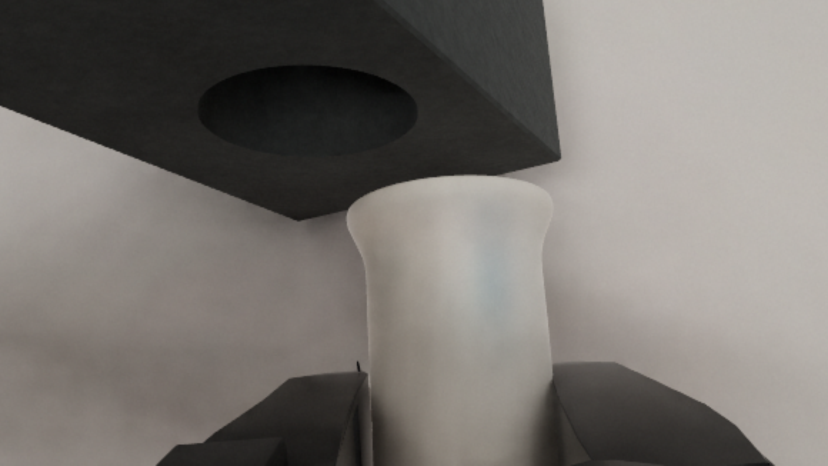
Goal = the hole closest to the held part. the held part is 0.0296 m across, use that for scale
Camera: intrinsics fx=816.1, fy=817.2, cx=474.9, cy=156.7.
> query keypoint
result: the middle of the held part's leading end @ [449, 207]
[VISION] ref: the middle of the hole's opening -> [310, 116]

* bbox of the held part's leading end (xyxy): [346, 172, 551, 235]
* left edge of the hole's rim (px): [199, 119]
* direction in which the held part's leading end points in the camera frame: [-0.08, -0.93, 0.35]
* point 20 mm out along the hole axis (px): [310, 242]
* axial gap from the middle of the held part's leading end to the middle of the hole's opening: 16.8 mm
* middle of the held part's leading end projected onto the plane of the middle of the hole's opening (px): [443, 102]
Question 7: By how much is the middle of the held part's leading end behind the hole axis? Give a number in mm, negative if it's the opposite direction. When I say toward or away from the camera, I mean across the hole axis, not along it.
-3.9
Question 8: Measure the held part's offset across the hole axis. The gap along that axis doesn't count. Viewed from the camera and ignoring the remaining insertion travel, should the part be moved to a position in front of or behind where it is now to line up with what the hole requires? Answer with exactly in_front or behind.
behind
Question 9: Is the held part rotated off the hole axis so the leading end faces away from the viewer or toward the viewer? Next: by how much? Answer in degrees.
toward, 1 deg
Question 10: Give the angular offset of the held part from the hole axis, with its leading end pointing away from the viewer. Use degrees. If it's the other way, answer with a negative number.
-1
